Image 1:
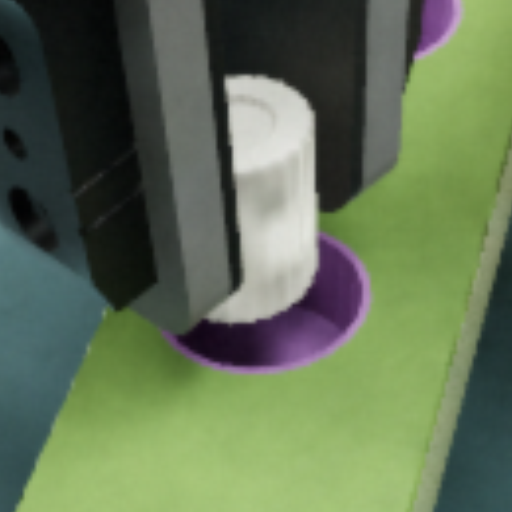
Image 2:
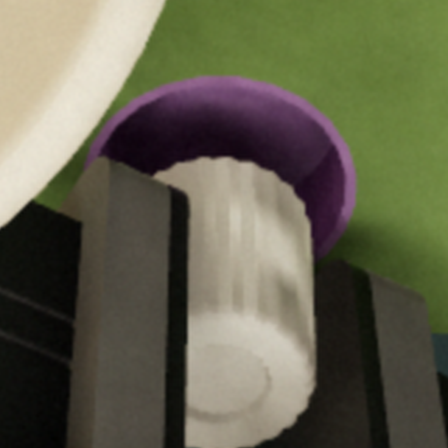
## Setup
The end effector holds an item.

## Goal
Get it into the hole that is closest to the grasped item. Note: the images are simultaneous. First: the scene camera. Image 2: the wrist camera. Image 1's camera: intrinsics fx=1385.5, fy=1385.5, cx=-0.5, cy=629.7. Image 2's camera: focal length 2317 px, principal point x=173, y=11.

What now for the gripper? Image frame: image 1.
Move the item 2.0 mm right. Then guide it straight in.
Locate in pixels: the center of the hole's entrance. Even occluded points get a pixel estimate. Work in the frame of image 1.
x=260, y=295
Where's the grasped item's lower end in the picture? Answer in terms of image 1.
x=240, y=271
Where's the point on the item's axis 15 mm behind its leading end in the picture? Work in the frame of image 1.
x=235, y=148
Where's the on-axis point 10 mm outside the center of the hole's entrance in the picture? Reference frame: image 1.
x=259, y=217
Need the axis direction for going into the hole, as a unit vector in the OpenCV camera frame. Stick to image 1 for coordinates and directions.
[0.16, 0.55, 0.82]
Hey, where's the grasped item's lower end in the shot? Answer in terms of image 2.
x=215, y=230
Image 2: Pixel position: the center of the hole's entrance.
x=219, y=189
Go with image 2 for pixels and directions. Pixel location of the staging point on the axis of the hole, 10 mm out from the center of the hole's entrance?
x=219, y=269
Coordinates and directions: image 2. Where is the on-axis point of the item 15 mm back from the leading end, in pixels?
x=218, y=357
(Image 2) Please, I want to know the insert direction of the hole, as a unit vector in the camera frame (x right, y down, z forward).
[0.02, -0.54, 0.84]
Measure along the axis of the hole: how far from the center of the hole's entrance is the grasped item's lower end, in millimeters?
2.6 mm
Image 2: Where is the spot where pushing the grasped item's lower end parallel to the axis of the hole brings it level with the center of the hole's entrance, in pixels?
x=215, y=210
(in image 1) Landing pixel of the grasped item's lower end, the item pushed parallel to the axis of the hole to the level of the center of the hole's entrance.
x=240, y=290
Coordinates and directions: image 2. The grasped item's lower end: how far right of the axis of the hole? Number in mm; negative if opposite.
-0.3
